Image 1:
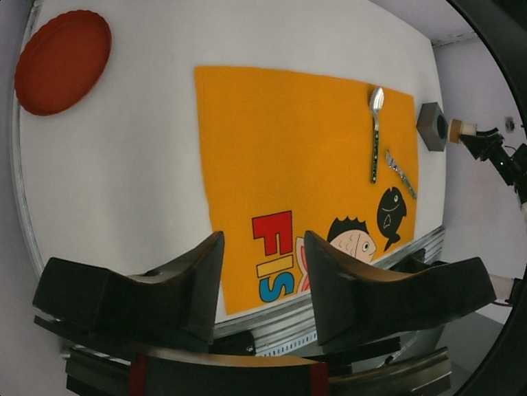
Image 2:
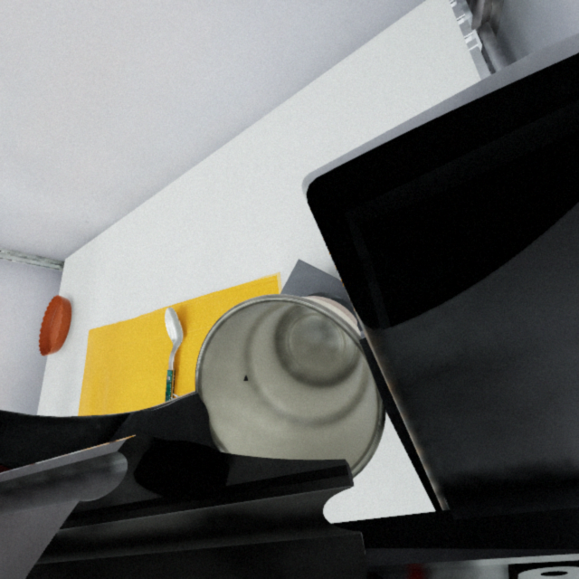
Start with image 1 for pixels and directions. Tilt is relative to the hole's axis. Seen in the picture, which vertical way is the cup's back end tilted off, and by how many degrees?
Down, 15°
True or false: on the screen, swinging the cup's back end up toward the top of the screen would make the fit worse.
False
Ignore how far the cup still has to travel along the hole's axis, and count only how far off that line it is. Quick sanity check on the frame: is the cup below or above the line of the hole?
Below
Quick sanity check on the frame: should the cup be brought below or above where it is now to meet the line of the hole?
Above
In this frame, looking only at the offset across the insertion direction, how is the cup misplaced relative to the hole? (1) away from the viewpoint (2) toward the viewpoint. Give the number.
1
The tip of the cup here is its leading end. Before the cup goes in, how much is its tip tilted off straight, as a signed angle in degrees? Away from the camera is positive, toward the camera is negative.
-12°
